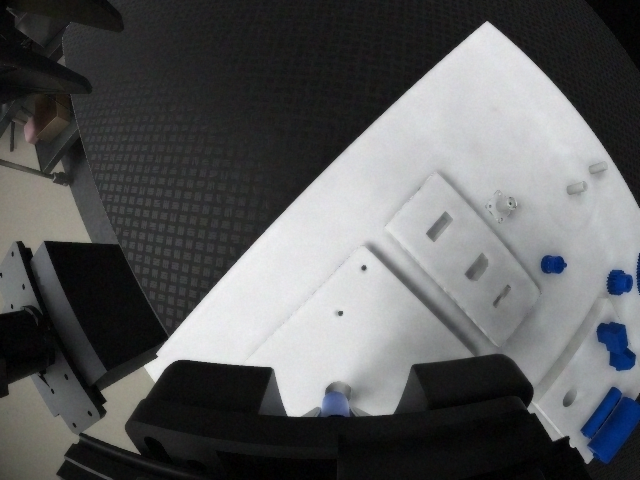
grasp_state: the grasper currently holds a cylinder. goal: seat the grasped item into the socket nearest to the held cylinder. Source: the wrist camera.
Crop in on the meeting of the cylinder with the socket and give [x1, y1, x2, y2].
[300, 350, 400, 450]
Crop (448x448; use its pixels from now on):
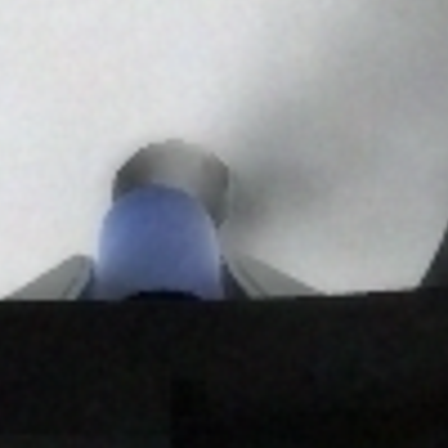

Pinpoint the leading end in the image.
(156, 237)

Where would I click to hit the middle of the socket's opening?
(173, 194)

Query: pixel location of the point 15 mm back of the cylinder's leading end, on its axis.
(158, 268)

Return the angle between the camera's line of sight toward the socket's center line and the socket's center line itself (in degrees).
27

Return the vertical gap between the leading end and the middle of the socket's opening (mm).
4.6

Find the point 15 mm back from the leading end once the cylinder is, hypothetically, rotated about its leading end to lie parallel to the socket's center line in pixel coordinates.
(157, 291)

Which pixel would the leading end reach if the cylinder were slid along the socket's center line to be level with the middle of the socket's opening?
(156, 222)

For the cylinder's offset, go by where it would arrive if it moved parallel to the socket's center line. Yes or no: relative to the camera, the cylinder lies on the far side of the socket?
Yes

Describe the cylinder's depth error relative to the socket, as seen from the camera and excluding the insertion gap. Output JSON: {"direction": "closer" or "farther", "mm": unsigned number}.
{"direction": "farther", "mm": 4.6}

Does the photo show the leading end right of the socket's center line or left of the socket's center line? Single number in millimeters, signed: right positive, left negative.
-2.5

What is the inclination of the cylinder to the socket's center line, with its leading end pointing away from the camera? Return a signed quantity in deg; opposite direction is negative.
13

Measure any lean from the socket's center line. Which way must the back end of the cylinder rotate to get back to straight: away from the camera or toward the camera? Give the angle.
Away from the camera, 13°
